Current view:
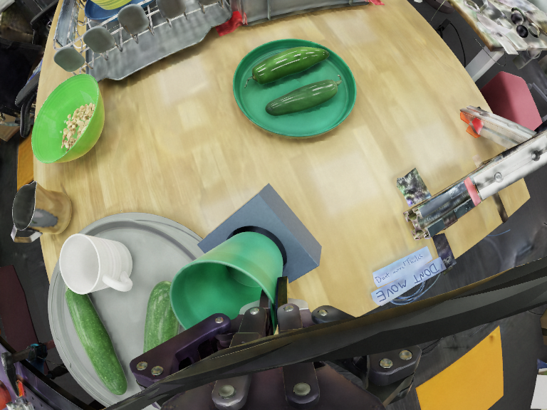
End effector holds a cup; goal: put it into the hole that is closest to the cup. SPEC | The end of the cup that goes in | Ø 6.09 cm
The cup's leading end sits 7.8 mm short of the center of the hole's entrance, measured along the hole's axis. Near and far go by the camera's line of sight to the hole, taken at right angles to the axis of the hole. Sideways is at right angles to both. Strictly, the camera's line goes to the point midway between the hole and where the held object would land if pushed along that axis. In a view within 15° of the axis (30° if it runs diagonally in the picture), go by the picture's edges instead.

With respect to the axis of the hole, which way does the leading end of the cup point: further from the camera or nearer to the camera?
Further

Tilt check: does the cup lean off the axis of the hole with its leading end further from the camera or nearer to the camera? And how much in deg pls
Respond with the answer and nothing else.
Further, 7 deg

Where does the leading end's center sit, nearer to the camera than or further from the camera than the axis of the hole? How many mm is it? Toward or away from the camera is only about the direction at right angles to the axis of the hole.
0 mm

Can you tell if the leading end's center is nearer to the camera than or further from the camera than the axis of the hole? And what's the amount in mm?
0 mm

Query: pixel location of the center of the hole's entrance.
[254, 256]

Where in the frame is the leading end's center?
[252, 260]

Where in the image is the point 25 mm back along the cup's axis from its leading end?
[244, 272]

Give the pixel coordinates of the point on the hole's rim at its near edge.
[269, 231]

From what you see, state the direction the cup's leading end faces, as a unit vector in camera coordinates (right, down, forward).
[0.17, -0.20, 0.96]

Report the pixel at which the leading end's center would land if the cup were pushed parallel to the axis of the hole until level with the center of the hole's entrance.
[254, 256]

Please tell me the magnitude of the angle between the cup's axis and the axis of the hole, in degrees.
7 deg
